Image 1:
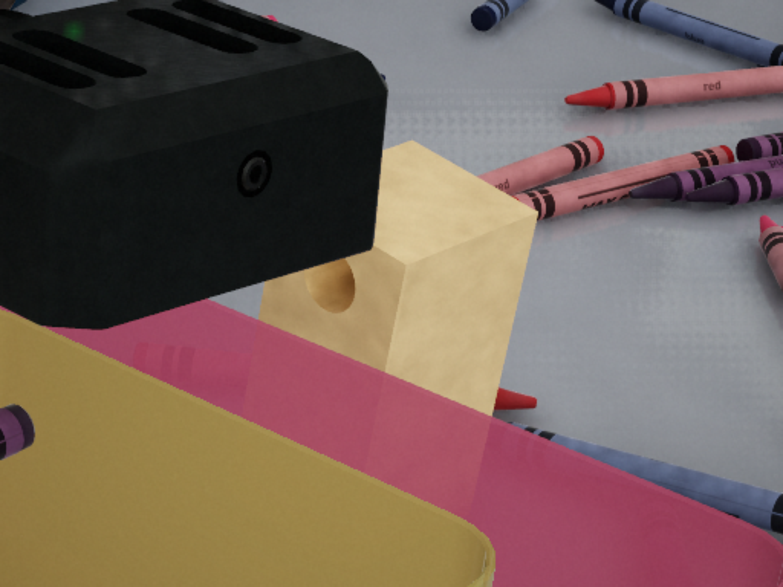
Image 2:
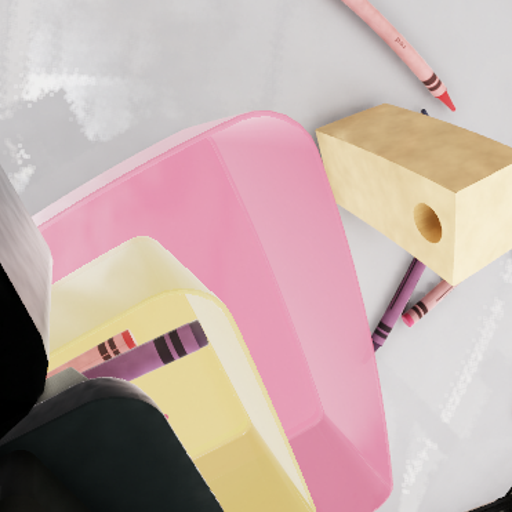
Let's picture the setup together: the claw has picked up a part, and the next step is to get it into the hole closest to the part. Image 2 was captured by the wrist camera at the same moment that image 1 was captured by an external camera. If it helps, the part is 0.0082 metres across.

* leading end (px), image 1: (21, 424)
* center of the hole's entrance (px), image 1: (329, 279)
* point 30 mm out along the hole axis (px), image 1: (218, 323)
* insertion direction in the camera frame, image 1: [0.66, -0.27, 0.70]
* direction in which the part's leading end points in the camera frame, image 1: [0.68, -0.31, 0.66]
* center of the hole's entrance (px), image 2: (427, 223)
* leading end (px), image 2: (204, 331)
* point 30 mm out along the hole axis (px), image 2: (354, 262)
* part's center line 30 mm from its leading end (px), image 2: (109, 374)
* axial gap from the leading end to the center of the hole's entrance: 78 mm
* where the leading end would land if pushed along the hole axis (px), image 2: (418, 220)
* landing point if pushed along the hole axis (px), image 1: (329, 300)

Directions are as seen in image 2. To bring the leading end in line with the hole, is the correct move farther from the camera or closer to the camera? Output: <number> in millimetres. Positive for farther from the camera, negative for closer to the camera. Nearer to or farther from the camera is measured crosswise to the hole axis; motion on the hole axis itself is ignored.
-4

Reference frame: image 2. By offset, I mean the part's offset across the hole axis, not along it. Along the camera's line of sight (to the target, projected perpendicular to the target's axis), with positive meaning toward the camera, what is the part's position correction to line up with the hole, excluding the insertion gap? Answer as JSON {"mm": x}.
{"mm": 4}

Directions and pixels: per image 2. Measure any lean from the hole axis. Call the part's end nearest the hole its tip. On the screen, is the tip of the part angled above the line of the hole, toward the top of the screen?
No

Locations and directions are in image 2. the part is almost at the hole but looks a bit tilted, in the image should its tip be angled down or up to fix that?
its tip should be angled up.

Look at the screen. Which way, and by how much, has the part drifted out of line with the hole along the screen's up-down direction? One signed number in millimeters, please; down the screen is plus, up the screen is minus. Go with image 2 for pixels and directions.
-2 mm

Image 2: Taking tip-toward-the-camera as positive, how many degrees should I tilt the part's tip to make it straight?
-2 degrees
